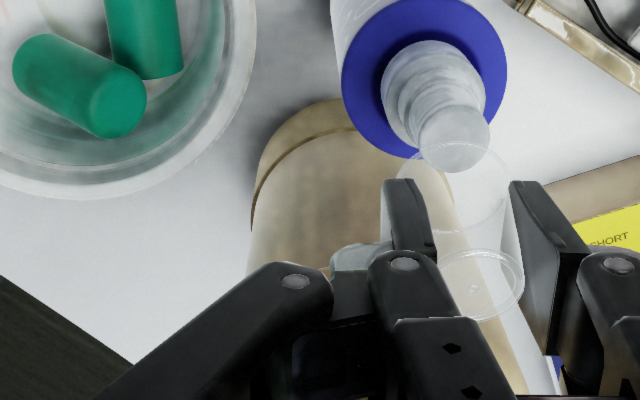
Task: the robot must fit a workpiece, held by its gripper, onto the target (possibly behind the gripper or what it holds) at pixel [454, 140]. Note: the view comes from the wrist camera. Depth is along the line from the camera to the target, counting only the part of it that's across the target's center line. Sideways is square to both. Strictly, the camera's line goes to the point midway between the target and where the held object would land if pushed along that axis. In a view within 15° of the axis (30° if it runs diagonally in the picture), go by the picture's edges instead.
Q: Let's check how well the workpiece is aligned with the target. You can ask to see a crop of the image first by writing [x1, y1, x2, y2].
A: [310, 50, 600, 340]
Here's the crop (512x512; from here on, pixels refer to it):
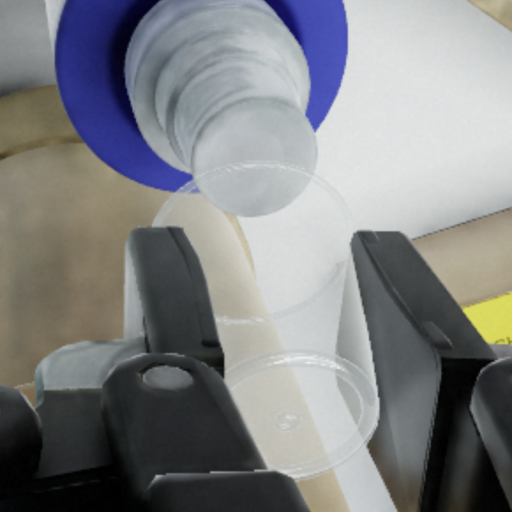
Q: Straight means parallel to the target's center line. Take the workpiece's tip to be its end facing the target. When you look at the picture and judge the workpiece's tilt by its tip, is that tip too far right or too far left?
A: The tip is too far right.
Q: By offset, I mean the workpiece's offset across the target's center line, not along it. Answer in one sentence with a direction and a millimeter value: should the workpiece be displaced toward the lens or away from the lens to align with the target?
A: It should be displaced 7.6 mm toward the lens.
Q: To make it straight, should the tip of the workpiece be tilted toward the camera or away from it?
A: The tip should be tilted 13° away from the camera.
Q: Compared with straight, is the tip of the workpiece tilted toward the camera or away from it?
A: The tip is tilted 13° toward the camera.
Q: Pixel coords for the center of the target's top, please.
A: (255, 158)
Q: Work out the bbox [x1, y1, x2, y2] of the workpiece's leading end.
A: [147, 159, 353, 321]
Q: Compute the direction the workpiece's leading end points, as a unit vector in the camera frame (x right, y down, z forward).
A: [0.00, -0.63, 0.78]
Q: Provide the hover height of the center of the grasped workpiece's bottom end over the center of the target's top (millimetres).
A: 7.9
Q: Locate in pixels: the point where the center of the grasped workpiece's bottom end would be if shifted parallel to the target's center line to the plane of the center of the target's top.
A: (239, 221)
